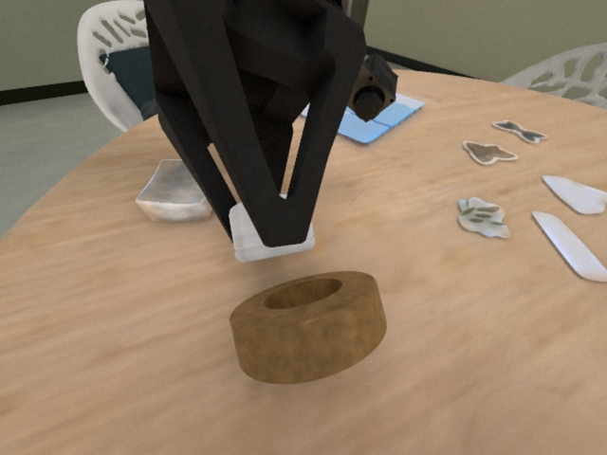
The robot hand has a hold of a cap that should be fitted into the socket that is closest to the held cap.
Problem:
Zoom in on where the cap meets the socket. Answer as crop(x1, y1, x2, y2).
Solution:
crop(120, 190, 330, 400)
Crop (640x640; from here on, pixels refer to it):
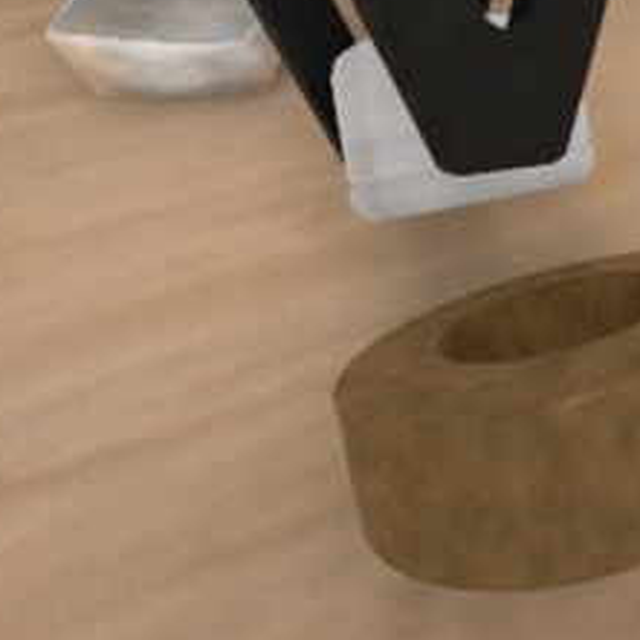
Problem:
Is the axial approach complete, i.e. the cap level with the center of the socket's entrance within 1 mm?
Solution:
No
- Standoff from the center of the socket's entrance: 18.1 mm
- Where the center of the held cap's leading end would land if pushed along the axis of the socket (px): (511, 331)
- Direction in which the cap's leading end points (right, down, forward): [0.18, 0.98, -0.09]
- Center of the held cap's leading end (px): (480, 200)
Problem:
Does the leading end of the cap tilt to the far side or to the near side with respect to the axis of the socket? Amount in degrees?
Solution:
2° to the near side
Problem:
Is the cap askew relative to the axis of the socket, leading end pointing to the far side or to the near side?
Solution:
Near side
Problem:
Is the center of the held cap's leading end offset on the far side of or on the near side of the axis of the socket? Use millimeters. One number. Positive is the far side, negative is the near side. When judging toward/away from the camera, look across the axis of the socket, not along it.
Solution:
-4.3
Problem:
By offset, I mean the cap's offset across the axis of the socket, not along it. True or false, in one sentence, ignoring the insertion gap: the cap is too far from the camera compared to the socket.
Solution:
False, it is not too far from the camera.
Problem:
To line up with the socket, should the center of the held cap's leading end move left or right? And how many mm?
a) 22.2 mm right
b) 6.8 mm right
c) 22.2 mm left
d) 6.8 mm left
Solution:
b
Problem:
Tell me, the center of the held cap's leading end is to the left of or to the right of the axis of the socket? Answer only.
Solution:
Left
